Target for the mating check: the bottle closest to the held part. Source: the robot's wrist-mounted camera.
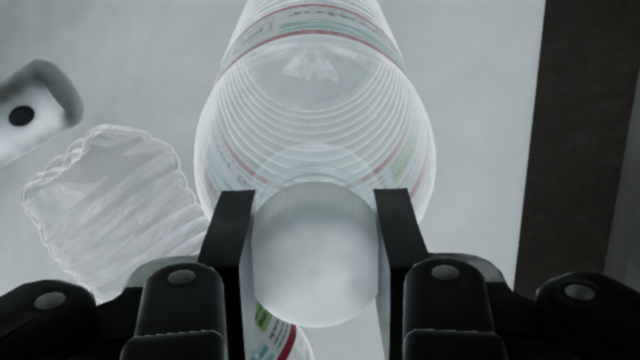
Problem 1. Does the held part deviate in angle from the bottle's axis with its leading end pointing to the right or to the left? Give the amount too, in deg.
1 deg right

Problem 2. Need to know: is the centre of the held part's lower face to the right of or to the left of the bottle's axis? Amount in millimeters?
0.0 mm

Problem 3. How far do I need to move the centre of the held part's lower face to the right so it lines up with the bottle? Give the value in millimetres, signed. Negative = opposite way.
0.0

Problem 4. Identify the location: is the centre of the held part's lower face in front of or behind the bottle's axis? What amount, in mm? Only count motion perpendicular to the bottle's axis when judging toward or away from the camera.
0.2 mm behind

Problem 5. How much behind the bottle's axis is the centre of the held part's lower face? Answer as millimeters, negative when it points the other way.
0.2

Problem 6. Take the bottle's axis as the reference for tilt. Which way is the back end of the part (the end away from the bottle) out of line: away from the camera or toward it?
Toward it

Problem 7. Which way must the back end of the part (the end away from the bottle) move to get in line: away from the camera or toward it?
Away from the camera
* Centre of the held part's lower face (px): x=315, y=243
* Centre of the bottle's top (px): x=315, y=227
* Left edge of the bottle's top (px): x=248, y=229
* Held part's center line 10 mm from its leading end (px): x=315, y=266
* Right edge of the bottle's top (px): x=381, y=225
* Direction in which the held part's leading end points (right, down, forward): [0.00, -0.37, 0.93]
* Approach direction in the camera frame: [-0.02, -0.41, 0.91]
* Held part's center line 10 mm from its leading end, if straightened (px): x=316, y=268
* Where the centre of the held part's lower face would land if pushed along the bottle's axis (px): x=315, y=228
